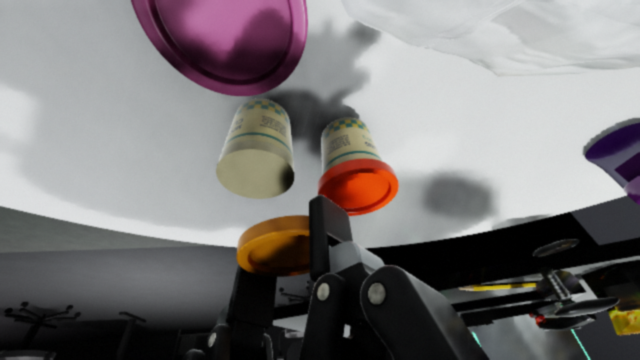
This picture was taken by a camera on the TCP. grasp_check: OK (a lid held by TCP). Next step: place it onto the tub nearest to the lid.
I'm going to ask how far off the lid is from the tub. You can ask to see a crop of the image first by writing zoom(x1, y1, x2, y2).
zoom(120, 90, 390, 360)
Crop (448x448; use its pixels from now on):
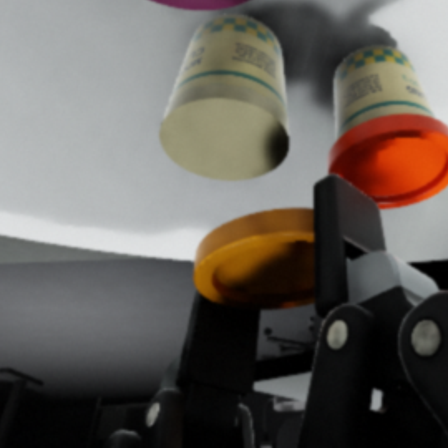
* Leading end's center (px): (284, 254)
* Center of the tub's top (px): (226, 144)
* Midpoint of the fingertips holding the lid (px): (286, 226)
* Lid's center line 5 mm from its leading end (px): (285, 270)
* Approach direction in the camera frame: [-0.08, -0.77, 0.63]
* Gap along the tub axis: 37.8 mm
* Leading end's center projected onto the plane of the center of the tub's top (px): (284, 156)
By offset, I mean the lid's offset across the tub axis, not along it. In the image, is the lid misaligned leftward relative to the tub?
No
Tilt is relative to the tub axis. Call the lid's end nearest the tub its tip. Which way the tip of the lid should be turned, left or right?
It should be turned to the right.
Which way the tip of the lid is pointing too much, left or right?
It points too much to the left.
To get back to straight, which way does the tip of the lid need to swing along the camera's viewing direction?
Toward the camera
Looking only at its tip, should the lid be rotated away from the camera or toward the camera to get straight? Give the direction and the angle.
Toward the camera, 1.9°
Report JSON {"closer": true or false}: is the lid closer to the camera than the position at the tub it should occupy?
{"closer": false}
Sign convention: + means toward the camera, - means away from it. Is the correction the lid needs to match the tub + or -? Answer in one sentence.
The correction is +.
